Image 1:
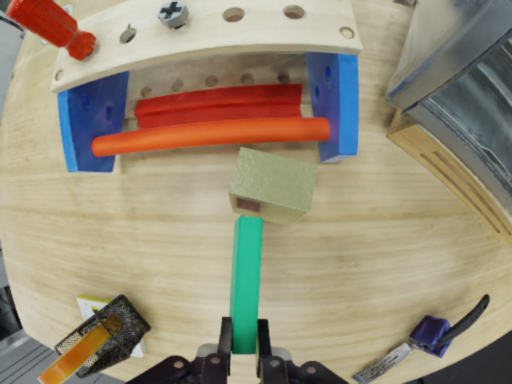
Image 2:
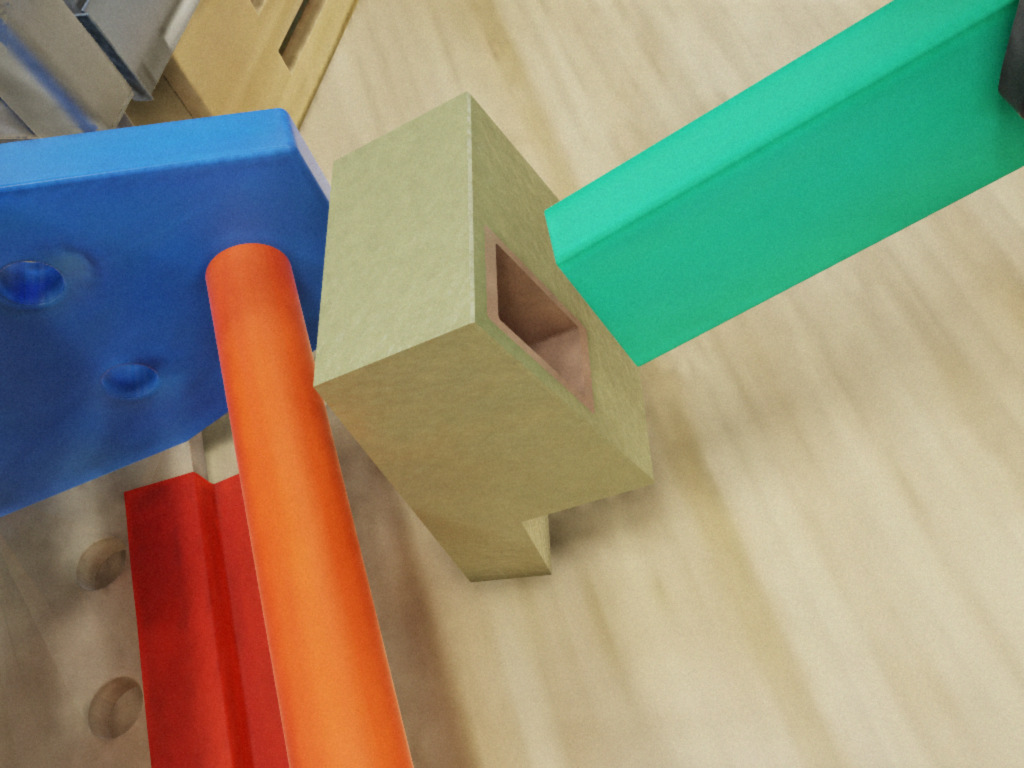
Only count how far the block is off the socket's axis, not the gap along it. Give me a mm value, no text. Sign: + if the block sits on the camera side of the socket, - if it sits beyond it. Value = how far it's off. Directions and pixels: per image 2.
-1.1
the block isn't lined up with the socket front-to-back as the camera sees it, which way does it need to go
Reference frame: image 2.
forward, toward the camera
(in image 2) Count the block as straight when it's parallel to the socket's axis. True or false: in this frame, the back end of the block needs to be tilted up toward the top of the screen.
False
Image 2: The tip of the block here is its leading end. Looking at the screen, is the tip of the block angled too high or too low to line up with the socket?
Too low
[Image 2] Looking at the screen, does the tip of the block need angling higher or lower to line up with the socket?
Higher
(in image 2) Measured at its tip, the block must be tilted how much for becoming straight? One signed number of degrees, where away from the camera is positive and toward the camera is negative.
+7°
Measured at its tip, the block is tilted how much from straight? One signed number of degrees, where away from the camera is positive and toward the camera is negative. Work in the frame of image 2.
-7°
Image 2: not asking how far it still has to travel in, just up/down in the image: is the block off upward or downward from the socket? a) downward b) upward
b
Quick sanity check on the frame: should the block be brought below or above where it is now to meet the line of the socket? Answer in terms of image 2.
Below
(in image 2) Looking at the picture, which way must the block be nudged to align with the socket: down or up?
Down
